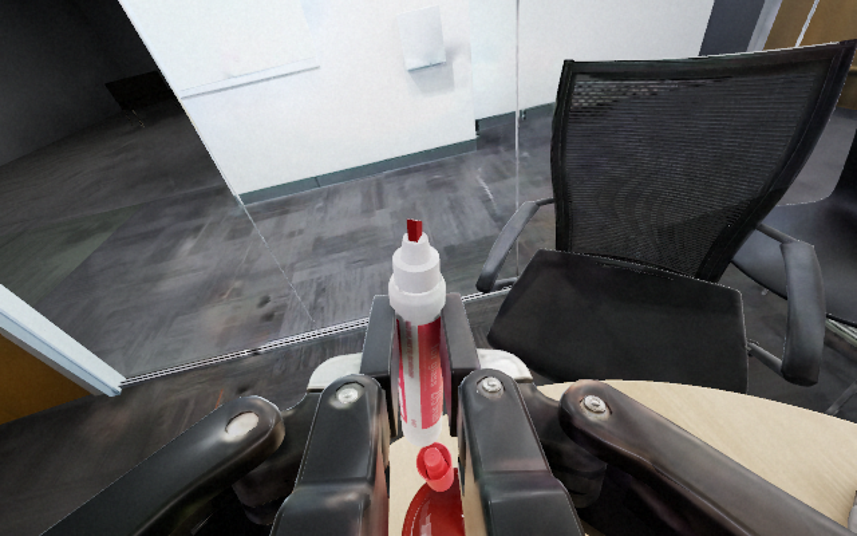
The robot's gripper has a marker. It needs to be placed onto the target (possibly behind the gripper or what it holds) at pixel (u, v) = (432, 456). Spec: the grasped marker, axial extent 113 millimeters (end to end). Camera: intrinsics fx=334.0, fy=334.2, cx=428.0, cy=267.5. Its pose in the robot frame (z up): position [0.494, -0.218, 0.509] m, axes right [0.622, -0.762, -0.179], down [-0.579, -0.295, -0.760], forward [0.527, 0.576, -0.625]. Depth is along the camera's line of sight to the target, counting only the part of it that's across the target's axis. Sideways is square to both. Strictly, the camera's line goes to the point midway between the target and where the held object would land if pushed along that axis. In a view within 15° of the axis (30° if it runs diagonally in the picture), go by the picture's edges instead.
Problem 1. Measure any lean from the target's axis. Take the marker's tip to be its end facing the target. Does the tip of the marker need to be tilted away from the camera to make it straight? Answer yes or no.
no

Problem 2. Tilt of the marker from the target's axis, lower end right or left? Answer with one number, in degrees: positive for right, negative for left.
-9

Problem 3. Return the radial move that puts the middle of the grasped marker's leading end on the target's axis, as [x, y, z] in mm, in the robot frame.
[-2.2, -2.0, 0.0]

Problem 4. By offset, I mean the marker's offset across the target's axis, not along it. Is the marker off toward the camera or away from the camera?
away from the camera

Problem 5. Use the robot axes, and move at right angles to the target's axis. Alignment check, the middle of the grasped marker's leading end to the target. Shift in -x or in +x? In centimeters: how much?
-x, 0.2 cm
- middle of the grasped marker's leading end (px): (422, 427)
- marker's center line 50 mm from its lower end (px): (419, 363)
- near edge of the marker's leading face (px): (429, 446)
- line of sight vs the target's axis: 23 degrees
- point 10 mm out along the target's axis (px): (428, 448)
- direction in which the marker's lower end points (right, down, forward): [0.01, 0.77, 0.64]
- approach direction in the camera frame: [0.18, 0.76, 0.63]
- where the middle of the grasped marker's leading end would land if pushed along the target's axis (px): (431, 450)
